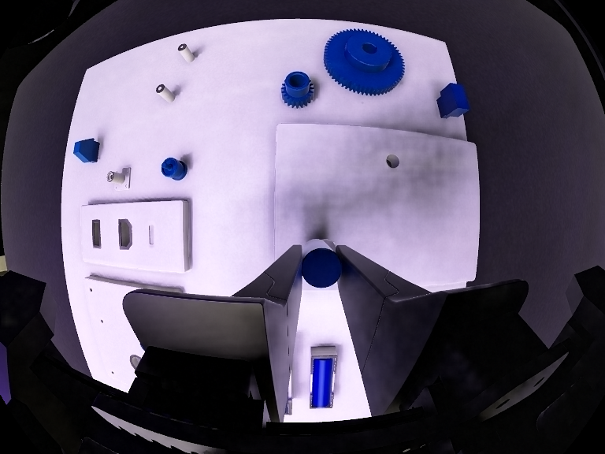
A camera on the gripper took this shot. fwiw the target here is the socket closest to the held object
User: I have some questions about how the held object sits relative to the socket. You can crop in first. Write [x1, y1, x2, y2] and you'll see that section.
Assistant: [270, 210, 370, 310]
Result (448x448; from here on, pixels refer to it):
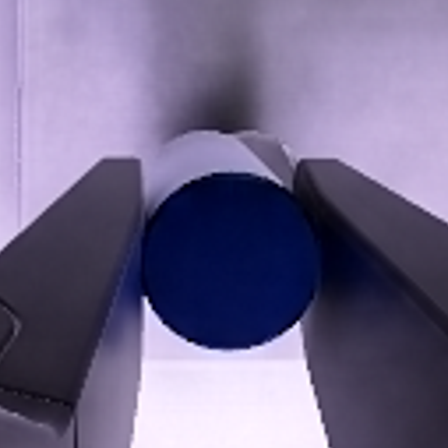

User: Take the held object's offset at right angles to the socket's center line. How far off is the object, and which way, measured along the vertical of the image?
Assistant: 0.9 mm toward the top

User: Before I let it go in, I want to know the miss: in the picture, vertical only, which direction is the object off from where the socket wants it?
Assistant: Up

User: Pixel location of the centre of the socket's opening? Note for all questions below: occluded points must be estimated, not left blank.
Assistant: [245, 193]

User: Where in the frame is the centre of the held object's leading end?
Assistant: [204, 190]

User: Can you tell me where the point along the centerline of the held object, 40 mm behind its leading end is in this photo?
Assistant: [225, 244]

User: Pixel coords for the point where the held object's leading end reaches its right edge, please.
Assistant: [264, 190]

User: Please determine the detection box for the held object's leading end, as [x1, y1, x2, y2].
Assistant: [143, 130, 264, 250]

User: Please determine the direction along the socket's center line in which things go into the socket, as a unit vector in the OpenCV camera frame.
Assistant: [-0.01, -0.04, 1.00]

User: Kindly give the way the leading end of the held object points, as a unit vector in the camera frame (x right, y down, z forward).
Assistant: [0.01, -0.02, 1.00]

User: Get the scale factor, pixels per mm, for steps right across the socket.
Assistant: 7.3

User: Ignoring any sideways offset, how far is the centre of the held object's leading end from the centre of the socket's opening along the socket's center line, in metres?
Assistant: Can't tell exactly from nearly end-on: about 0.0000 to 0.0130 m. A side view would settle it.

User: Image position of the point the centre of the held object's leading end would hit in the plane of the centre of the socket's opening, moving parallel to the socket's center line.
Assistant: [202, 187]

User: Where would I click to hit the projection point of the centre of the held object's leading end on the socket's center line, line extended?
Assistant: [247, 197]
